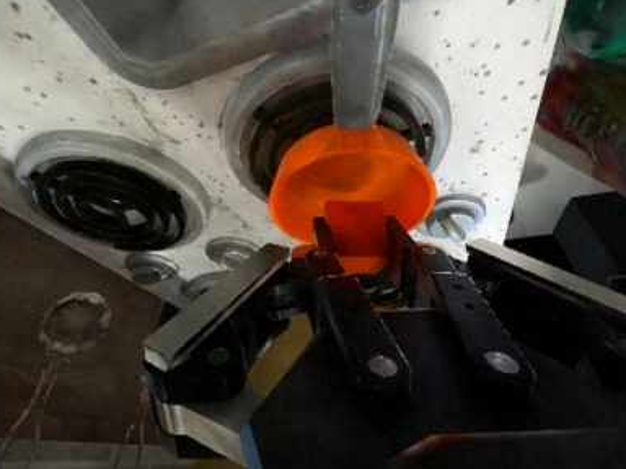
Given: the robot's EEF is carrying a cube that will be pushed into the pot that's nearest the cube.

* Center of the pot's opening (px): [350, 208]
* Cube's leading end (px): [349, 213]
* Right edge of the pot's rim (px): [431, 200]
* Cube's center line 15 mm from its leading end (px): [352, 239]
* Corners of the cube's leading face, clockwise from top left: [325, 199], [384, 200], [369, 224], [318, 224]
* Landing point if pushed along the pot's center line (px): [348, 208]
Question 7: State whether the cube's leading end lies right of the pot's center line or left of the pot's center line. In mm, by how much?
Left, 0.6 mm
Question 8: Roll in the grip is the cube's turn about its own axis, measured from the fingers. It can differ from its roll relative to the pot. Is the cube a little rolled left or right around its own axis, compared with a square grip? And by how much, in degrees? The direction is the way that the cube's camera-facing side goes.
Right, 3.2°
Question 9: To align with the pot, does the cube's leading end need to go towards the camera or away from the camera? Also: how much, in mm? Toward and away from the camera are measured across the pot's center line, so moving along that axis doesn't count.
Away, 0.2 mm
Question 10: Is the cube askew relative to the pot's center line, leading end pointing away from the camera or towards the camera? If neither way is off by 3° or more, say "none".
Towards
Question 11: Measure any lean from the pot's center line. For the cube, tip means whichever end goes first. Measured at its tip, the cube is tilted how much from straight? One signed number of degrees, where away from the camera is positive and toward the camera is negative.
-9.6°
